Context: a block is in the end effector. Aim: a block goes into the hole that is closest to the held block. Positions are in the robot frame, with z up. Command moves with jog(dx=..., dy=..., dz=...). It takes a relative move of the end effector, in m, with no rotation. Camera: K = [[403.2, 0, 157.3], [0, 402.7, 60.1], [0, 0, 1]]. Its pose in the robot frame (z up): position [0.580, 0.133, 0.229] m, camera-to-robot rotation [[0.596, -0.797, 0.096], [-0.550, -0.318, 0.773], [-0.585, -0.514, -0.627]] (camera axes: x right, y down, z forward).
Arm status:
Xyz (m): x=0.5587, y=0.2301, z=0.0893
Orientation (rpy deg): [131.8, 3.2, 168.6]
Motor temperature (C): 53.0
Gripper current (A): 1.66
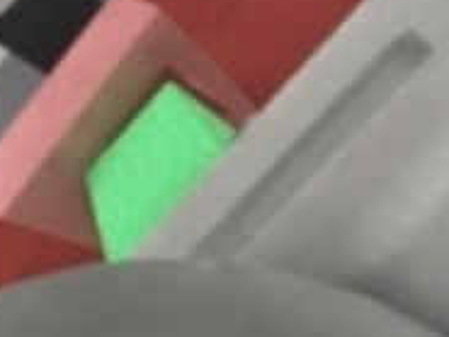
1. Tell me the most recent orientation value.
[131.8, 3.2, 168.6]

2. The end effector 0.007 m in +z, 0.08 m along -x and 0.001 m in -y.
jog(dx=-0.0800, dy=-0.0010, dz=0.0070)
